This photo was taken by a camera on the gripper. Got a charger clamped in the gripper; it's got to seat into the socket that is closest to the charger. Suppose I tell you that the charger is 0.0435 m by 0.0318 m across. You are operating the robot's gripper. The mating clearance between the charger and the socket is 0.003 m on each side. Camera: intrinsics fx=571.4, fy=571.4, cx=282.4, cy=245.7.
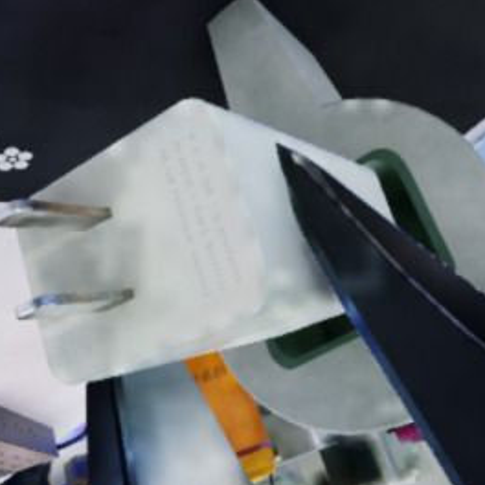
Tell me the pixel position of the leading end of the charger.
[316, 253]

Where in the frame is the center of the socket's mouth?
[334, 259]

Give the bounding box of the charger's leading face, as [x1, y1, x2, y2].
[228, 157, 421, 341]

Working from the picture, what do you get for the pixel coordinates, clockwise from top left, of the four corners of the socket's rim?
[238, 241], [386, 150], [452, 280], [283, 364]

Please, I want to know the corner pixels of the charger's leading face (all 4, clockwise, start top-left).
[228, 228], [372, 157], [421, 284], [265, 341]

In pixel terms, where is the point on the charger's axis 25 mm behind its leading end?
[265, 253]

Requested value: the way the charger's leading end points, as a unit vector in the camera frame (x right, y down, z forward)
[0.47, 0.02, 0.88]

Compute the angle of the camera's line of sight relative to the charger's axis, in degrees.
25°

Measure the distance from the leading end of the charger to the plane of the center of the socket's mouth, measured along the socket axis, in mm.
9 mm

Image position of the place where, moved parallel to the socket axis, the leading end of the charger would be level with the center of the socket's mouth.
[332, 259]

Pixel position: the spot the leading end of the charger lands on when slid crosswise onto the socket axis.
[317, 253]

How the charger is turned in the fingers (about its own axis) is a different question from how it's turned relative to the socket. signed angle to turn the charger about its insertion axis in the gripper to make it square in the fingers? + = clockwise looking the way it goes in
-10°

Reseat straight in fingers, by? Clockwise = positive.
-10°

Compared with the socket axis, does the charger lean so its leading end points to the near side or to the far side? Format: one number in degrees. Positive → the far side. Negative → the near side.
4

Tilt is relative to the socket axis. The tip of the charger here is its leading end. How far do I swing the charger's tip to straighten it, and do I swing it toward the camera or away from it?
4°, toward the camera

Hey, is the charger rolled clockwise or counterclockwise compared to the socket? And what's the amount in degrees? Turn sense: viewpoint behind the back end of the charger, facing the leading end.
Clockwise, 7°

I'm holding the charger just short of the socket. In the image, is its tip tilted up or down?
Up

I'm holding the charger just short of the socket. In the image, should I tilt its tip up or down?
Down
